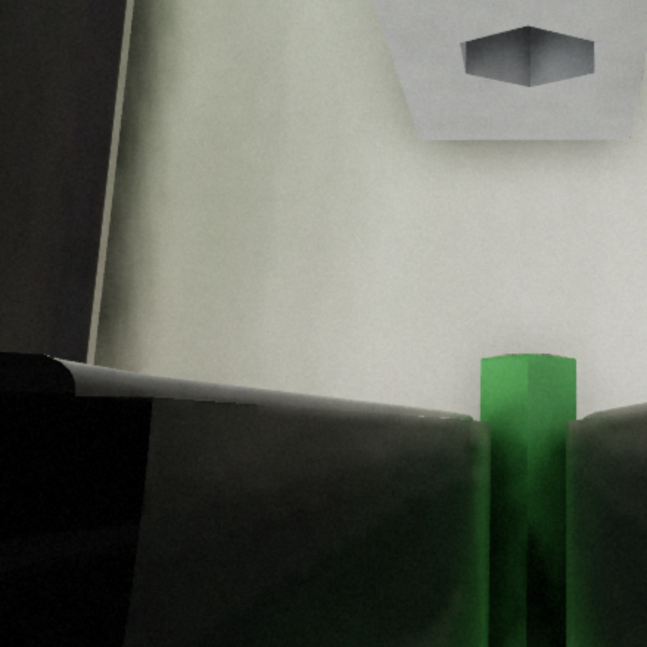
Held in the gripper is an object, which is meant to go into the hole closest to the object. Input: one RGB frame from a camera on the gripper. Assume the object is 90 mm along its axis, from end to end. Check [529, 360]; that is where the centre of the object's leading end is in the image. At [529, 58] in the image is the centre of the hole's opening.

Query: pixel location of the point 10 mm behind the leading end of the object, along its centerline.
[528, 500]

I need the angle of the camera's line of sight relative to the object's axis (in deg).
80

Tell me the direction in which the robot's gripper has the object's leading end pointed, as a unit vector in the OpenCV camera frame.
[0.01, -0.97, 0.22]

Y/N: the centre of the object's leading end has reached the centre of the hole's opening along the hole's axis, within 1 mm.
no

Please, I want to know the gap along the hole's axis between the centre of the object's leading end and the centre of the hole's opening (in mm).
23

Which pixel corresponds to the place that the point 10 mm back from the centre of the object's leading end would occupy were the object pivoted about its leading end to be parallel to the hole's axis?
[528, 500]

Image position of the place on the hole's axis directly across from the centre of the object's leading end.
[527, 356]

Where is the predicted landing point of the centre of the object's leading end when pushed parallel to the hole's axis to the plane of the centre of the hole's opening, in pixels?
[530, 67]

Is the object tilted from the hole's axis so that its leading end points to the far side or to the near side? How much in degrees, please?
1° to the far side

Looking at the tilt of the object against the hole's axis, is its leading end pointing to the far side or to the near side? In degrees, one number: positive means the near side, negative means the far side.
-1

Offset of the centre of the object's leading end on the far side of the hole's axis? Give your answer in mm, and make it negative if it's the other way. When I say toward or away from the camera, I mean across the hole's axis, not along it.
+2

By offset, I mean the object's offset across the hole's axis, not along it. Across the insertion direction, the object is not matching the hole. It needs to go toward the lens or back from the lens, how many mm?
Toward the lens, 2 mm.

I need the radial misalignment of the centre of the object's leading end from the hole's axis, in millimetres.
2

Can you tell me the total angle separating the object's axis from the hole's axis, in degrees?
1
